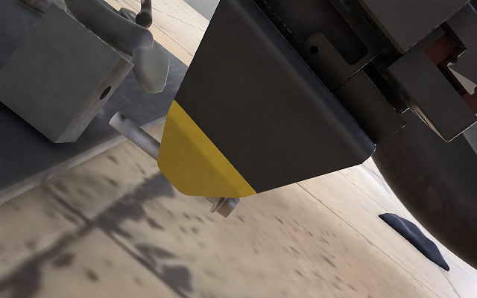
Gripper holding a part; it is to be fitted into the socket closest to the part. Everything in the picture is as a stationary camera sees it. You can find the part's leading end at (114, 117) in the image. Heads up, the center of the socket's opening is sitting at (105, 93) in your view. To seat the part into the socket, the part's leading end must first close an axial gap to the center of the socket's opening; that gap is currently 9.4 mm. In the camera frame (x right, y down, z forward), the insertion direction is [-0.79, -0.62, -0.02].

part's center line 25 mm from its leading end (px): (170, 161)
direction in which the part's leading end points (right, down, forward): [-0.79, -0.61, -0.04]
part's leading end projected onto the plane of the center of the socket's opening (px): (93, 101)

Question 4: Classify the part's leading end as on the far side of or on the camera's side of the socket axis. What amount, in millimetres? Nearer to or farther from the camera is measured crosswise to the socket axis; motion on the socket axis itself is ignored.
5.9 mm to the camera's side

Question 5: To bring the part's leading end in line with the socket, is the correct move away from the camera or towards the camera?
away

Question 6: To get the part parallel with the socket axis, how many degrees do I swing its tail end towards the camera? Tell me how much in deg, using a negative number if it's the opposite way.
1
